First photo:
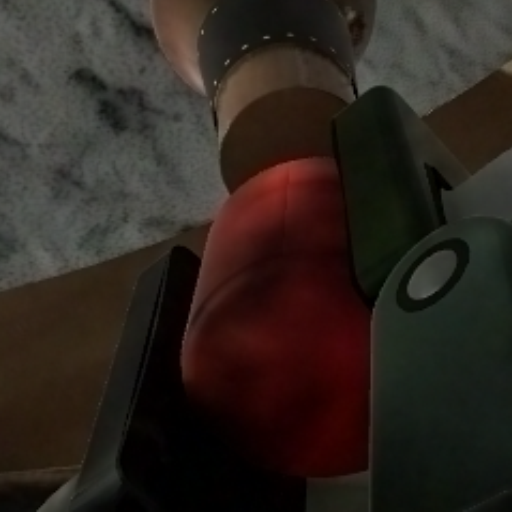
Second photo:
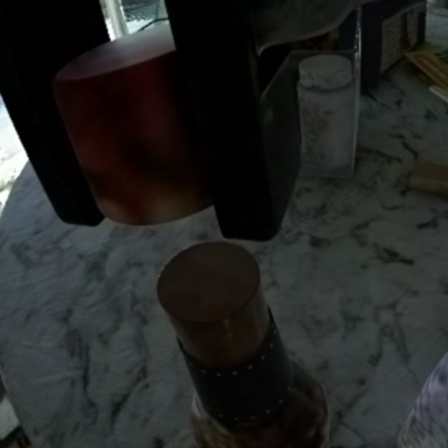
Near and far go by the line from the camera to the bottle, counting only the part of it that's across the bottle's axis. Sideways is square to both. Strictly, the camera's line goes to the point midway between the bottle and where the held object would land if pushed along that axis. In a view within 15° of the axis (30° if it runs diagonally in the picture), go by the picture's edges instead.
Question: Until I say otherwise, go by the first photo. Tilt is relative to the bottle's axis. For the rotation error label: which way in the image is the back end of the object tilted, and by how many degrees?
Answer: Left, 5°
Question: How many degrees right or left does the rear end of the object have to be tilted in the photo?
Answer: 5° right.
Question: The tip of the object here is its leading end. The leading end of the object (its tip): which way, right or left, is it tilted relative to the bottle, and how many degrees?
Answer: Right, 5°
